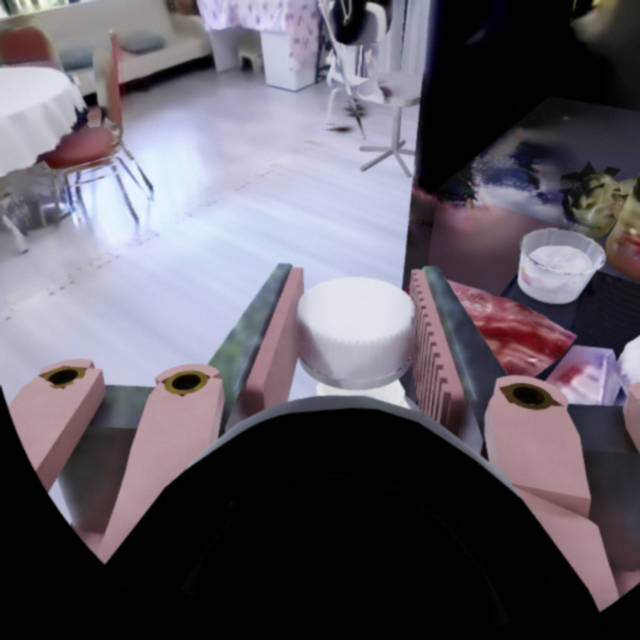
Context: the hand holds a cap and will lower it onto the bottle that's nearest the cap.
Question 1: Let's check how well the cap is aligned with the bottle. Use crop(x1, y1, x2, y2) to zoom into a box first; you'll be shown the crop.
crop(260, 240, 460, 440)
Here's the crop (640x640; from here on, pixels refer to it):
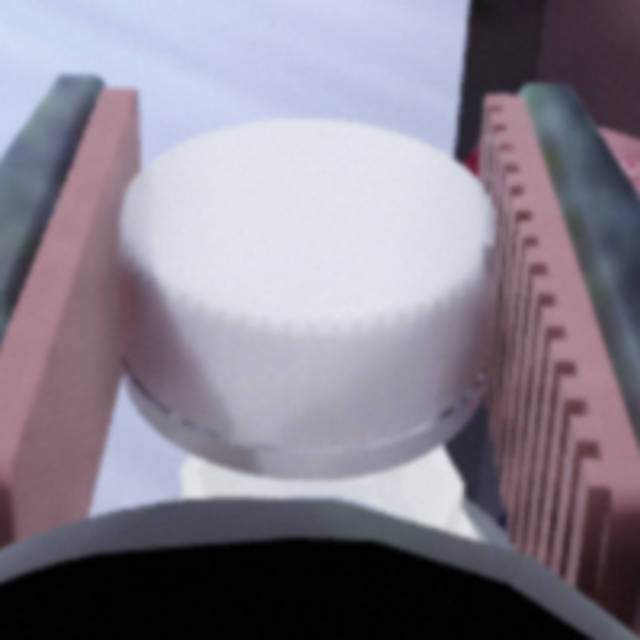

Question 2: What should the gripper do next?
Tilt the cap's rear end 10° toward the camera, pivoting on its leading end. Shift the cap 2 mm right and 2 mm toward the camera. Then slide it straight on.

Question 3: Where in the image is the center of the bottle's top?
[320, 477]

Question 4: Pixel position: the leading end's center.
[302, 356]

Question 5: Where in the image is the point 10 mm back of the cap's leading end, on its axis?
[305, 257]

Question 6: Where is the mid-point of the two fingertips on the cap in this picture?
[306, 198]

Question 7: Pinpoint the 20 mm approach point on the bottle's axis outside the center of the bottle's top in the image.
[323, 323]

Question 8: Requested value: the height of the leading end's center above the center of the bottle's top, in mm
14

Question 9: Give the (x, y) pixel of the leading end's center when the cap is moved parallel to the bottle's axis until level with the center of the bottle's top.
[301, 463]

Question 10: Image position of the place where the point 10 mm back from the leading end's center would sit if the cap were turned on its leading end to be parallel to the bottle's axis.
[302, 271]
